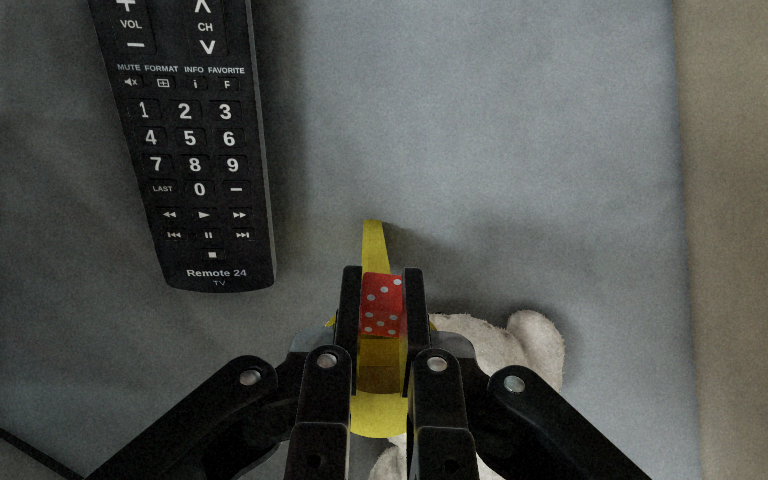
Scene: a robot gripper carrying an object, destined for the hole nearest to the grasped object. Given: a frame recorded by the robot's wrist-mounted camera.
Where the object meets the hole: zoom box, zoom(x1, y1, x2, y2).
zoom(340, 260, 470, 390)
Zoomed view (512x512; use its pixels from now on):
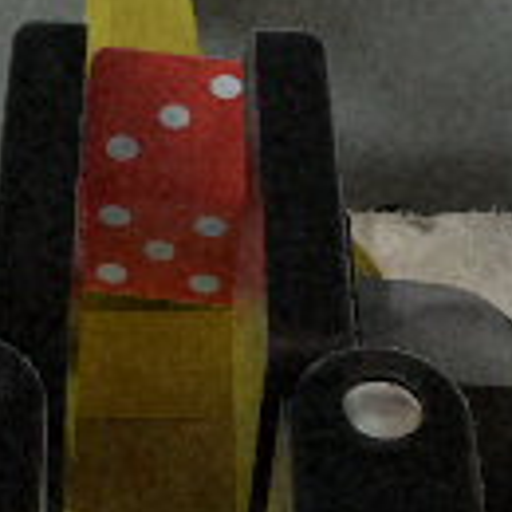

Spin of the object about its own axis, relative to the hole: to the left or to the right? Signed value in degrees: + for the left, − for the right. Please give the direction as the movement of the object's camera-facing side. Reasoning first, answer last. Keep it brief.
Across its leading end, its midline runs from (78, 221) to (254, 242)
Matched to the hole, that would run from (77, 233) to (254, 230)
So it's rolled about 9° to the left
Final answer: 9

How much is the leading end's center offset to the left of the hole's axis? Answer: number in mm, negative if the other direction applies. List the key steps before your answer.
Leading end at (166, 232), hole at (162, 325)
Gap along the axis ≈ 9.4 mm
Pushed straight in, it lands at (161, 305)
Its miss has a component of 2.3 px to the left
Scale that way ≈ 11.06 px/mm
Offset = 2.3 / 11.06 = 0.2 mm
Final answer: 0.2

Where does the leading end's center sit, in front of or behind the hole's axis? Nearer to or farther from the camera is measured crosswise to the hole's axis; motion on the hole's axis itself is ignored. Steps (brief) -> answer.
Leading end at (166, 232), hole at (162, 325)
Gap along the axis ≈ 9.4 mm
Pushed straight in, it lands at (161, 305)
Its miss has a component of 19.5 px away from the viewer
Scale that way ≈ 8.34 px/mm
Offset = 19.5 / 8.34 = 2.3 mm
Final answer: Behind

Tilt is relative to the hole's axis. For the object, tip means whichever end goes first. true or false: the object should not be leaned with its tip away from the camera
true

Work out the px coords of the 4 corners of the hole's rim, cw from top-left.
(47, 243), (264, 242), (287, 414), (48, 418)

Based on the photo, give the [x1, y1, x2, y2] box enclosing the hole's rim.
[47, 242, 287, 418]

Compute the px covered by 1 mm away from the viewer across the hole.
8.4

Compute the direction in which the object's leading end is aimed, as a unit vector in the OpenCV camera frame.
[-0.05, 0.72, 0.69]

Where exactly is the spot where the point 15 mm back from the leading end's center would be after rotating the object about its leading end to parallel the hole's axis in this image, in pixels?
(174, 103)
